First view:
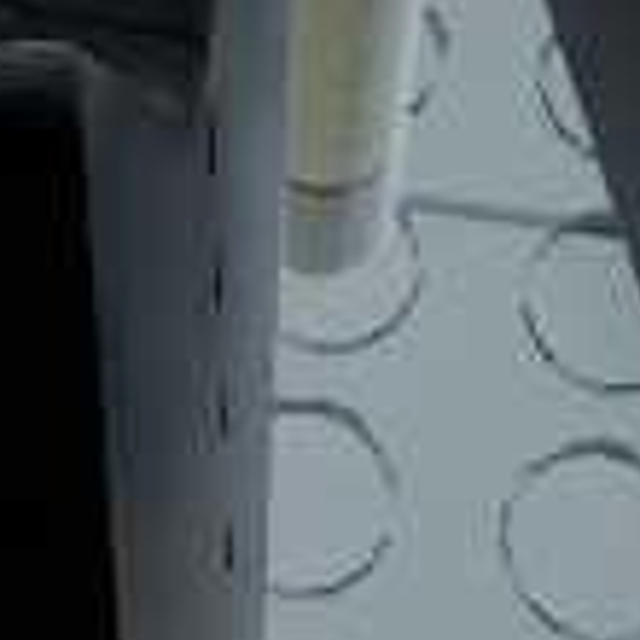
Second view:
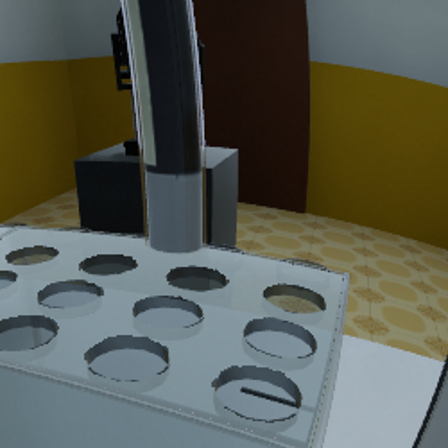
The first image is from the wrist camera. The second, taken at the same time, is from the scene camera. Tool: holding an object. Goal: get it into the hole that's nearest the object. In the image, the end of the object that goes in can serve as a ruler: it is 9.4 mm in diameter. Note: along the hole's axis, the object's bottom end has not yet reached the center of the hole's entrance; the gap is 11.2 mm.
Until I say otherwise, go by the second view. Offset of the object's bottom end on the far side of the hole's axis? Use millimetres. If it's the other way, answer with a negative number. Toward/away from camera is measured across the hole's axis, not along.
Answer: 1.4

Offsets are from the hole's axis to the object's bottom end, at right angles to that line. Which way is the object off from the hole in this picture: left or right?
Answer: right

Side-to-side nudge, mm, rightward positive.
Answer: -1.1 mm
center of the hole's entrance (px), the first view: (330, 257)
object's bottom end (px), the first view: (319, 212)
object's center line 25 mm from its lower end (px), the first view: (331, 25)
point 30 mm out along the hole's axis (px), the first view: (337, 52)
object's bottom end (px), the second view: (175, 244)
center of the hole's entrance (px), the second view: (167, 311)
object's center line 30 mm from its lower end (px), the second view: (162, 48)
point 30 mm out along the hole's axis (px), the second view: (164, 124)
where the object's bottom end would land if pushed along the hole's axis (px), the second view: (174, 308)
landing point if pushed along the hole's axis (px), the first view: (317, 281)
